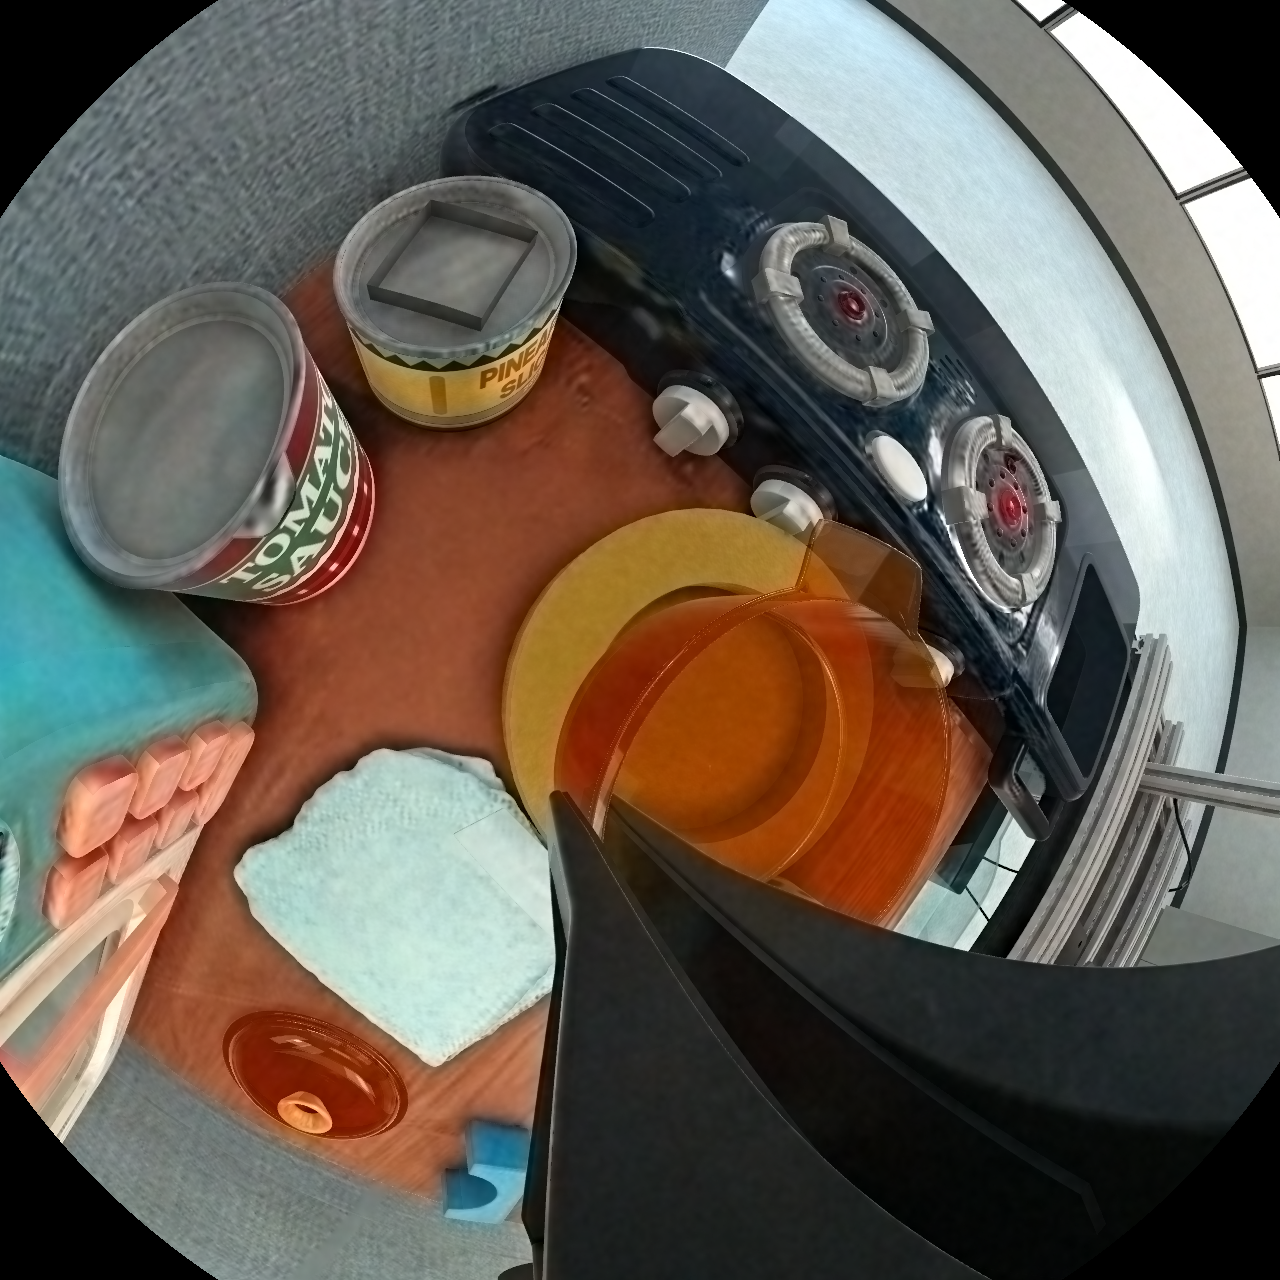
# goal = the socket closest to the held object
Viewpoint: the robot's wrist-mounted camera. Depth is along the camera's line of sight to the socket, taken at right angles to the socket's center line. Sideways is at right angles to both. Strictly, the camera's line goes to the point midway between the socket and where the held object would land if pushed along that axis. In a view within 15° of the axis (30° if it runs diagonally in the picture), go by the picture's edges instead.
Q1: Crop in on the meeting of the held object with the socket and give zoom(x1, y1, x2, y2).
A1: zoom(220, 380, 940, 1100)
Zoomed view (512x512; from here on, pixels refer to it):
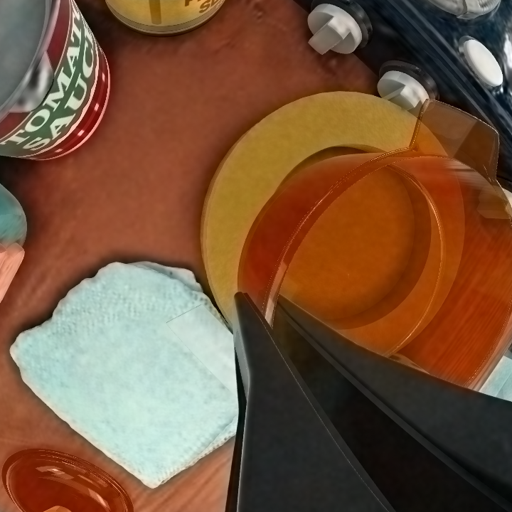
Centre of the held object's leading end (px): [354, 273]
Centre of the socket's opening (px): [355, 239]
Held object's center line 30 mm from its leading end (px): [405, 303]
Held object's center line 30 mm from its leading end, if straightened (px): [401, 297]
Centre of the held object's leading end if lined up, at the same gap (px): [401, 254]
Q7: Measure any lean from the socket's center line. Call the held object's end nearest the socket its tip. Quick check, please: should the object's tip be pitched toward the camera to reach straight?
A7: No
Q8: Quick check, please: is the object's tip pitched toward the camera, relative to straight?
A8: Yes
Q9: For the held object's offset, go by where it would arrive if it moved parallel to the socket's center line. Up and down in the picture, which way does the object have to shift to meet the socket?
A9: Up
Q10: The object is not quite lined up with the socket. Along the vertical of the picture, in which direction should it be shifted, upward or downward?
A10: Upward
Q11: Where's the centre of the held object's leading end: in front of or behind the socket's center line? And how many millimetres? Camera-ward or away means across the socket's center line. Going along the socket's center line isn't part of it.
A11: In front, 15 mm
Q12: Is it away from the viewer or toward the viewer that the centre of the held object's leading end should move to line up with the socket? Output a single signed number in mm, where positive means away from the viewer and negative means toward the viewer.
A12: 15
